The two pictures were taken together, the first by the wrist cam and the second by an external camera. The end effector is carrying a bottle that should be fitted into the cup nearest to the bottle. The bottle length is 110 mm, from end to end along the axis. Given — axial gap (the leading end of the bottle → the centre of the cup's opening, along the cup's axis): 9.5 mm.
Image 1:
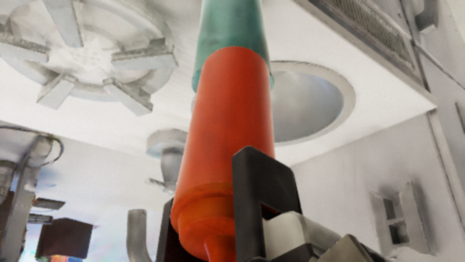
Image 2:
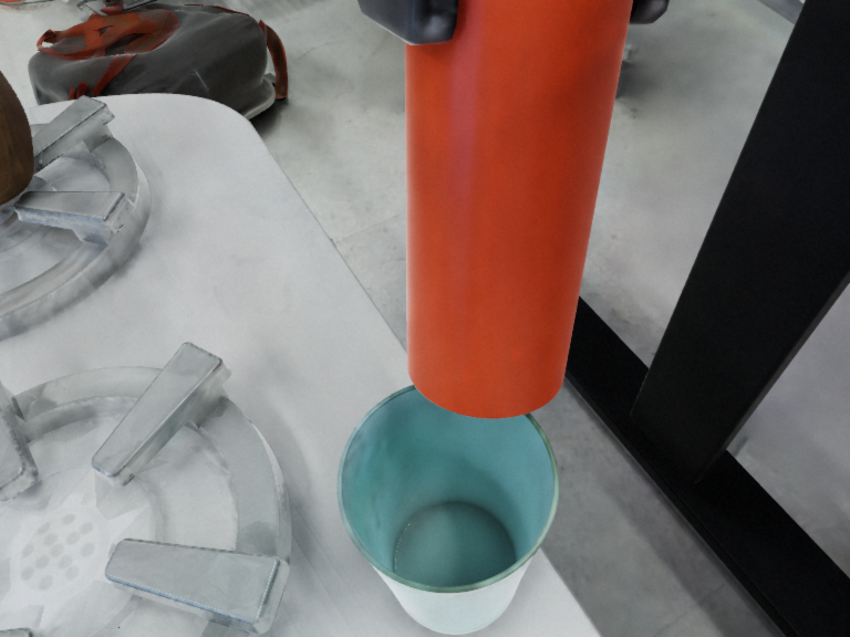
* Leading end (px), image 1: (235, 76)
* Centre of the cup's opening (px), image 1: (232, 86)
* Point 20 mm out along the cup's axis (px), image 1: (233, 116)
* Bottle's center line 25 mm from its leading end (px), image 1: (233, 107)
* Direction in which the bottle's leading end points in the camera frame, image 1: [0.05, -0.67, 0.74]
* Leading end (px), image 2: (484, 367)
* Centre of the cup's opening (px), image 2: (446, 474)
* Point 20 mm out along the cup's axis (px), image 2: (443, 432)
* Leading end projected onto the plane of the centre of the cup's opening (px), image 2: (484, 389)
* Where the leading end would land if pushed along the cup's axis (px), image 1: (235, 61)

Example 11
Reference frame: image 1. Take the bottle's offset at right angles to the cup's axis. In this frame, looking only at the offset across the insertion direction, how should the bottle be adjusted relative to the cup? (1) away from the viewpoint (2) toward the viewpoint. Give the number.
1

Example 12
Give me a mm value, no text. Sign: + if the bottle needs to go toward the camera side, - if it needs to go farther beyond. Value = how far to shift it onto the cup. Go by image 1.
-22.3

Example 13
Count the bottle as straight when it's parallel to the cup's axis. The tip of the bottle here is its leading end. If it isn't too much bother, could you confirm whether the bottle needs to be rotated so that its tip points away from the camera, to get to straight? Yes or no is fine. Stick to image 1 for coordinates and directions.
No

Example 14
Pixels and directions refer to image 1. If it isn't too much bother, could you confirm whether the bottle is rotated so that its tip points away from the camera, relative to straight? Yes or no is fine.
Yes

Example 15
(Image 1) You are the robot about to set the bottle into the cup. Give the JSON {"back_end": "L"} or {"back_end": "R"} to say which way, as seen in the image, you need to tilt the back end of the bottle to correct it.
{"back_end": "R"}

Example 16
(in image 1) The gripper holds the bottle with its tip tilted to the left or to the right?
The tip is tilted to the right.

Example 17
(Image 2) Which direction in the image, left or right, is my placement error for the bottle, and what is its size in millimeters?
Right, 8.7 mm
